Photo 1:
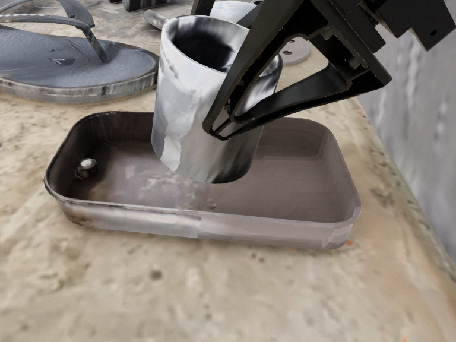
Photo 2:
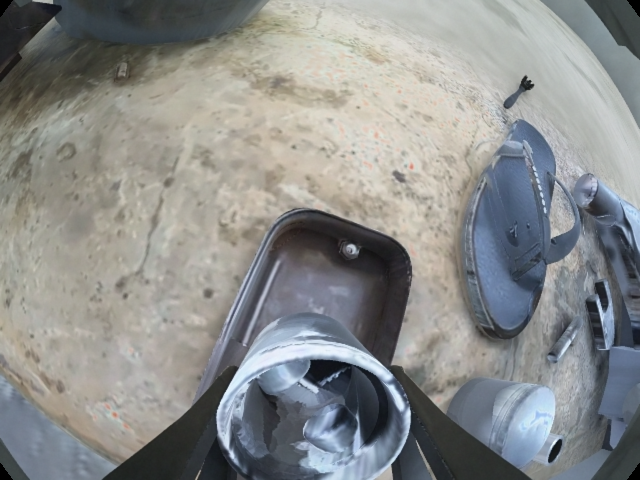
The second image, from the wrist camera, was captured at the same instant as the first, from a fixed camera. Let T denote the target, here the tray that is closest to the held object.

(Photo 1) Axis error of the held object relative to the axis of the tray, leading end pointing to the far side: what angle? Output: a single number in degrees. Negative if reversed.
+6
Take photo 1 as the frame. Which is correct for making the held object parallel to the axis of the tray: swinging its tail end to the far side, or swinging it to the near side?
Far side
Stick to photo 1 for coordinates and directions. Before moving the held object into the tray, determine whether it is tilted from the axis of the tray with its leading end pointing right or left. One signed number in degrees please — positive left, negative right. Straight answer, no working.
+13
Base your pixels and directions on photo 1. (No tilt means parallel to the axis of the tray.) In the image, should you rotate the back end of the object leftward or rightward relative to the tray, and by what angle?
Leftward, 13°
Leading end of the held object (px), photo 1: [202, 148]
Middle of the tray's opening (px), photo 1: [202, 157]
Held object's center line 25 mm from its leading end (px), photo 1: [212, 113]
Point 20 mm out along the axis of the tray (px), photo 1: [202, 128]
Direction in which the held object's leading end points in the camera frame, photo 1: [-0.26, 0.69, 0.68]
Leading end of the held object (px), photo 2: [303, 367]
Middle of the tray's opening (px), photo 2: [301, 364]
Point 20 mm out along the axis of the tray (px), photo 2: [306, 373]
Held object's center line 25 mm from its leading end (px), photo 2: [300, 389]
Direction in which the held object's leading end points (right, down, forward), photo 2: [-0.02, 0.08, 1.00]
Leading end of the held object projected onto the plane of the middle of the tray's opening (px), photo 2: [301, 364]
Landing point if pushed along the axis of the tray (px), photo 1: [202, 157]
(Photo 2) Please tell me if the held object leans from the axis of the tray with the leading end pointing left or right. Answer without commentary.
Right
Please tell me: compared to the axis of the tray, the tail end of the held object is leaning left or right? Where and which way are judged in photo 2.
Left
